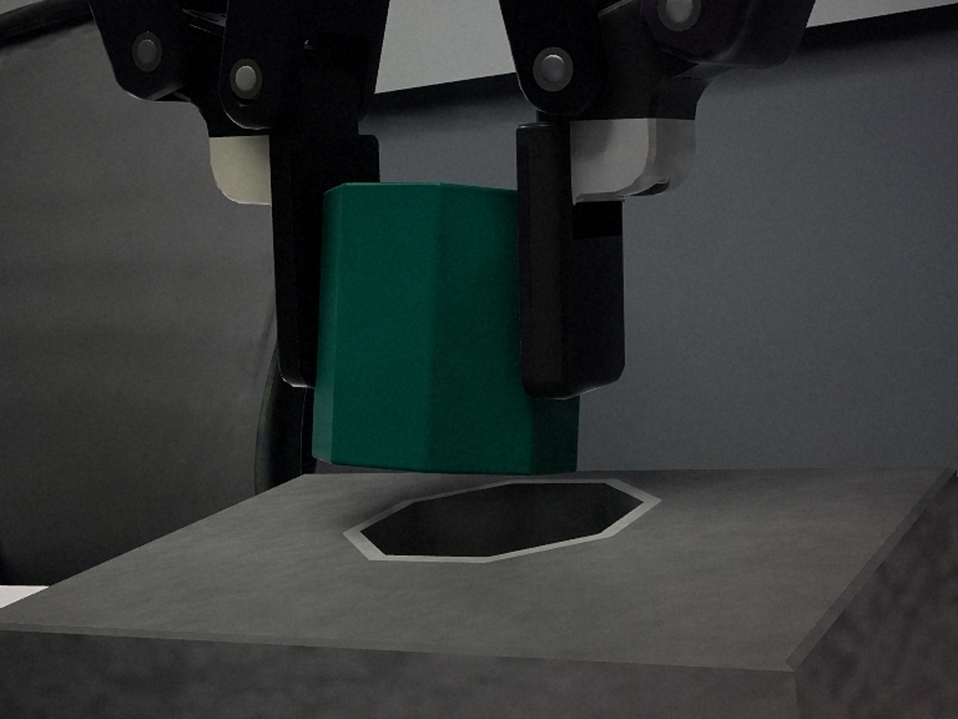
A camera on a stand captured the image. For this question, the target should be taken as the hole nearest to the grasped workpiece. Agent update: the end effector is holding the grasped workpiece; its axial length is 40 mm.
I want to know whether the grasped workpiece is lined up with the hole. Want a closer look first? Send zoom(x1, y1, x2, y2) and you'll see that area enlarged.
zoom(160, 30, 750, 620)
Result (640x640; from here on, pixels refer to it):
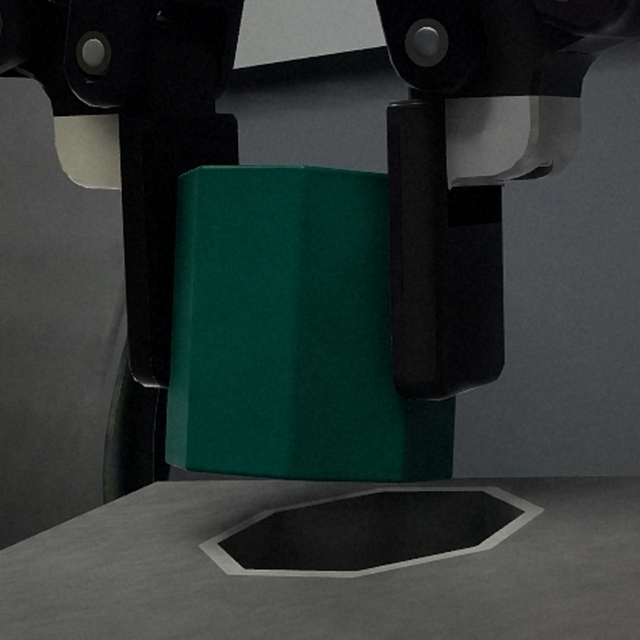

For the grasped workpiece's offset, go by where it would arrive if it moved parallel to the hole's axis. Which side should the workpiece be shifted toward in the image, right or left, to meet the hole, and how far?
Right, 7.4 mm

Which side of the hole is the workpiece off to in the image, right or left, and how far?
Left, 7.4 mm

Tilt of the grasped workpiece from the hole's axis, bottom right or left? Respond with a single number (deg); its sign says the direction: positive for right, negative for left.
-10

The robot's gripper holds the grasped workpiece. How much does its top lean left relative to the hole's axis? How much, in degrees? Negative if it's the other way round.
-10

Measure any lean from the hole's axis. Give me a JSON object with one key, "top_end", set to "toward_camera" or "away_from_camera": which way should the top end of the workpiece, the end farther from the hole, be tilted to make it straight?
{"top_end": "toward_camera"}

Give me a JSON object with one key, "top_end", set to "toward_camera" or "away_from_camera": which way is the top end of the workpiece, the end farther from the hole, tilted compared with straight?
{"top_end": "away_from_camera"}

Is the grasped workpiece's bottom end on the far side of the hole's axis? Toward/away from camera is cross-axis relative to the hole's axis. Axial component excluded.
Yes

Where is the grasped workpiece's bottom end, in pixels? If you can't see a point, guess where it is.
[307, 471]

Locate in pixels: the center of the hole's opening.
[370, 527]

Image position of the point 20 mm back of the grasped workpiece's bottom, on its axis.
[315, 326]

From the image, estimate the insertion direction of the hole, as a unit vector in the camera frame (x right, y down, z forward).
[0.13, 0.98, 0.14]

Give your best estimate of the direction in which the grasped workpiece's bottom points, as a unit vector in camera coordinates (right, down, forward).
[-0.05, 1.00, -0.01]

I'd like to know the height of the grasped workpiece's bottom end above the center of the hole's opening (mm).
7.2

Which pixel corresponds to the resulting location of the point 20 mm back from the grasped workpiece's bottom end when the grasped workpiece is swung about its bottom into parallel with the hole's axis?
[288, 328]
